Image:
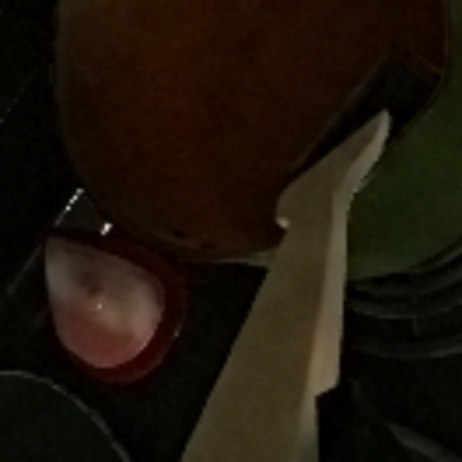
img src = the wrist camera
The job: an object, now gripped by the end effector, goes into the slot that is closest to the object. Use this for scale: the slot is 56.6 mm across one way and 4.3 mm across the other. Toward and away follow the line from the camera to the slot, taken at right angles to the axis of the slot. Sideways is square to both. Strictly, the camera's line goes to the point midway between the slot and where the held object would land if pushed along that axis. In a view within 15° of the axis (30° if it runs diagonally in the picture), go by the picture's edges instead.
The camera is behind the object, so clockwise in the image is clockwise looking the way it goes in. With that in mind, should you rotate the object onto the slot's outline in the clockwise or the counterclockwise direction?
Rotate it in the counterclockwise direction.
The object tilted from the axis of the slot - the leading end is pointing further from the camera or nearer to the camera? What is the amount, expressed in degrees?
Further, 10°
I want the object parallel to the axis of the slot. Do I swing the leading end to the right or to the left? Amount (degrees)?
Right, 1°
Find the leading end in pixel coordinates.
(337, 149)
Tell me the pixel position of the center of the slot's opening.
(347, 125)
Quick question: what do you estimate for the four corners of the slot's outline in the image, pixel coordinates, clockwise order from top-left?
(380, 78), (387, 84), (316, 170), (309, 165)
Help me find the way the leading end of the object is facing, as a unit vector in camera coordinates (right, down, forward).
[0.03, -0.28, 0.96]
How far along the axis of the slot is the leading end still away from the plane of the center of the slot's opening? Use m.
Unclear at this size: roughly 0.0200 to 0.0630 m. A closer look would help.
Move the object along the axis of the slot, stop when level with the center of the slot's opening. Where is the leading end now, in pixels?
(350, 117)
